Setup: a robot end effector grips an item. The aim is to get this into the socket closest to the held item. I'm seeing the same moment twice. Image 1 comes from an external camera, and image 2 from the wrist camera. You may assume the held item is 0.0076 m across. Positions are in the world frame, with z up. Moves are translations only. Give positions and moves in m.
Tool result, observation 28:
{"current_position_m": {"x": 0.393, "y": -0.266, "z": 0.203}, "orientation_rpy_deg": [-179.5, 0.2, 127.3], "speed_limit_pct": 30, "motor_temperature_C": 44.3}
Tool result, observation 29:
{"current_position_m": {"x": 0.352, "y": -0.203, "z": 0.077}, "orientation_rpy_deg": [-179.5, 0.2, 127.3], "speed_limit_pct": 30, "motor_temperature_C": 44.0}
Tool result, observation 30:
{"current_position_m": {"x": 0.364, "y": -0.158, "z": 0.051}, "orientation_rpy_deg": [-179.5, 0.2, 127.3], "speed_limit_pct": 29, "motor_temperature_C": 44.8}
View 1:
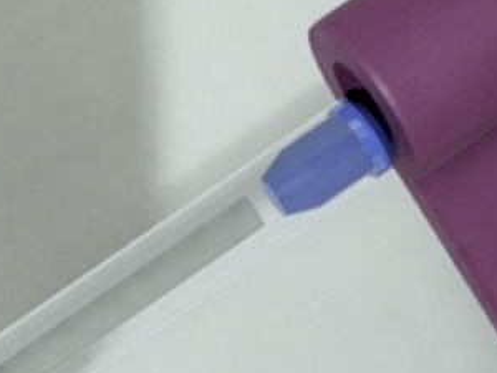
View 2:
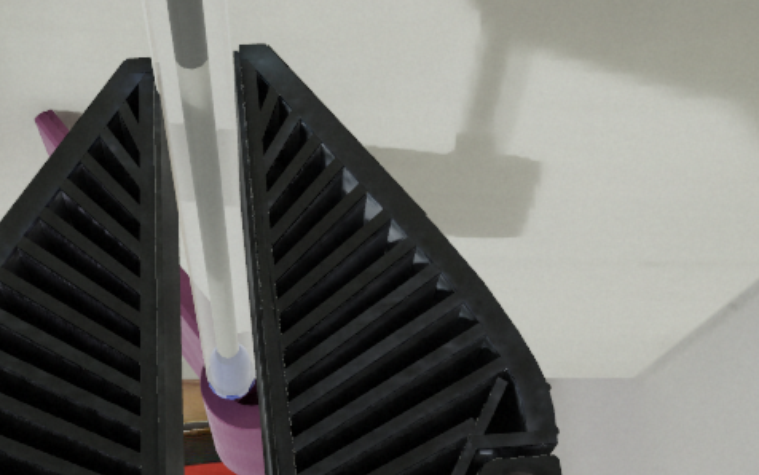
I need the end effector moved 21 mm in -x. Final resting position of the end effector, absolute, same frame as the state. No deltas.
{"x": 0.343, "y": -0.158, "z": 0.051}

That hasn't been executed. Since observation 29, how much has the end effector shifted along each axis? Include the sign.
{"x": 0.012, "y": 0.045, "z": -0.026}
